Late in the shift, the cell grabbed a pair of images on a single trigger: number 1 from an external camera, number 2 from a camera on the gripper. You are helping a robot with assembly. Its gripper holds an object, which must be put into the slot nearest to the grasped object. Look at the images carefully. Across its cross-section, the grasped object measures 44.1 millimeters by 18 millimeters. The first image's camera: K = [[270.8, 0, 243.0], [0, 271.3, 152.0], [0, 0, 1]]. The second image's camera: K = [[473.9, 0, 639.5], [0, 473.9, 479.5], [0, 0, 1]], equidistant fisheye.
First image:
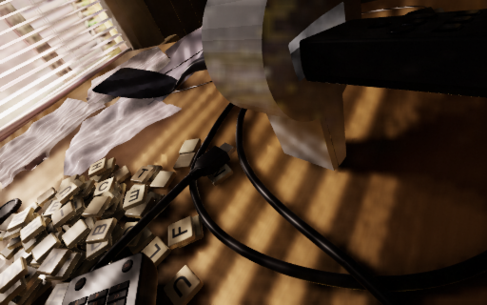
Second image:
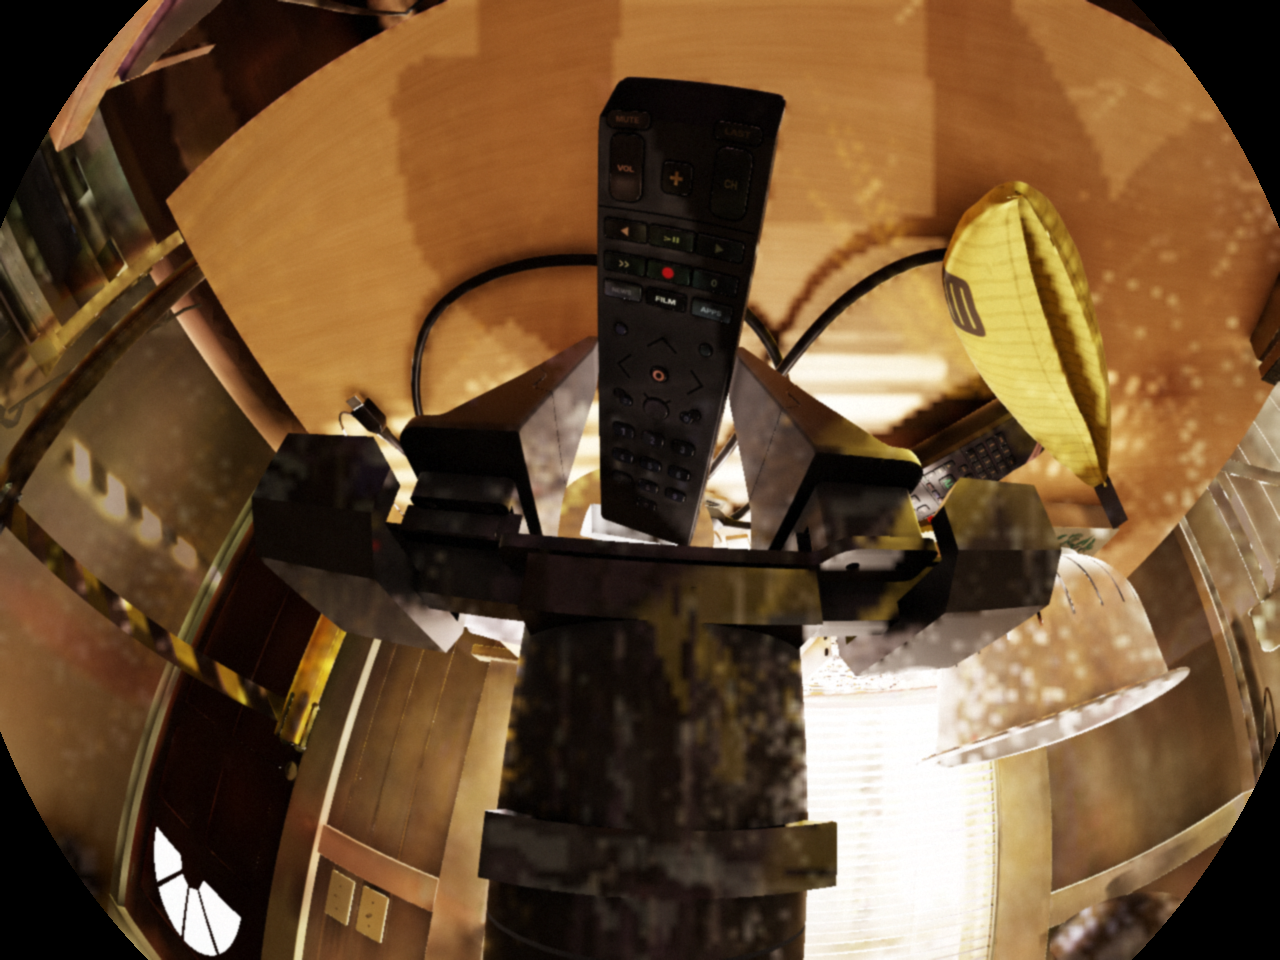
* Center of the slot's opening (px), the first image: [320, 40]
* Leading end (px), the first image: [326, 48]
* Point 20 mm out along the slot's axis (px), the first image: [359, 39]
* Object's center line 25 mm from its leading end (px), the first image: [382, 48]
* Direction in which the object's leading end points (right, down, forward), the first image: [-0.68, -0.26, 0.69]
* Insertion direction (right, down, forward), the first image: [-0.66, -0.27, 0.70]
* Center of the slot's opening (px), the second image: [631, 527]
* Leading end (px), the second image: [650, 520]
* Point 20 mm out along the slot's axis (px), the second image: [633, 503]
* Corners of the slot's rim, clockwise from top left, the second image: [588, 502], [680, 517], [676, 553], [579, 537]
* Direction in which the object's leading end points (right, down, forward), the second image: [-0.05, 0.64, 0.77]
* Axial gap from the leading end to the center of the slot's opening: 8.8 mm
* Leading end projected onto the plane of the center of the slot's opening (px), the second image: [648, 530]
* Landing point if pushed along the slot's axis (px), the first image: [310, 48]

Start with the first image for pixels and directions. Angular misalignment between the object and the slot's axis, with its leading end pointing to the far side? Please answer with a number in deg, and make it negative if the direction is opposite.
-1

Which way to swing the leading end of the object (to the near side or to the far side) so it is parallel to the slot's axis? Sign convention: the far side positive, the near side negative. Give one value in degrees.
1

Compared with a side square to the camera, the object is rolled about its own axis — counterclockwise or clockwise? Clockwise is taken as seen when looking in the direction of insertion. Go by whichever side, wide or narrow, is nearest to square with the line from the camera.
Counterclockwise

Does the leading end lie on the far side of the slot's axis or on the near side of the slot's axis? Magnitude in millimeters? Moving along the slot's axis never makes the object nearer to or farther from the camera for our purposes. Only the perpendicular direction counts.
7.9 mm to the near side

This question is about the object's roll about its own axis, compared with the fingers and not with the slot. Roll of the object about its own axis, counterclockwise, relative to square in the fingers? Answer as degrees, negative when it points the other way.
-18

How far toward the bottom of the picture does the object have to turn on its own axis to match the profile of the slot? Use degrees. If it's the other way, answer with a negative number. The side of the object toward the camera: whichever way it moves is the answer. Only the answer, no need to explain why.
12

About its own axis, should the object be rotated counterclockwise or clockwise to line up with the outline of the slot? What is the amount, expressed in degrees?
12° counterclockwise
